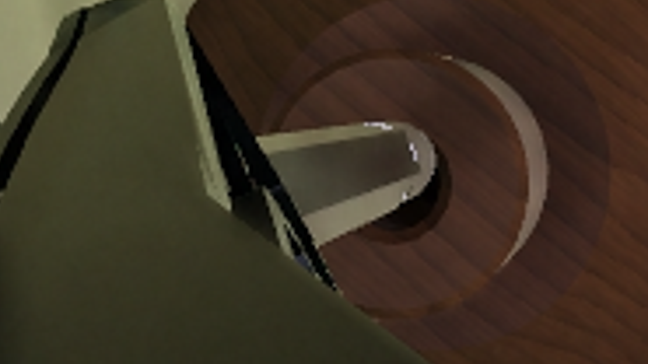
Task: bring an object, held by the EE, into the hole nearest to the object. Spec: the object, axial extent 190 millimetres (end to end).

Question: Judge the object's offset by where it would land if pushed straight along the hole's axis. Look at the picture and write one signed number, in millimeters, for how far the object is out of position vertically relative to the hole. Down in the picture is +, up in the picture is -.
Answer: -2.4 mm
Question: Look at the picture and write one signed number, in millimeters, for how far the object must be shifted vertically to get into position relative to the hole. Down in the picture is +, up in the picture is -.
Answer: +2.4 mm
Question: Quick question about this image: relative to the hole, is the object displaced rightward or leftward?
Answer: It's displaced rightward.
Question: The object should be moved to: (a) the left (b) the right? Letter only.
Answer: a
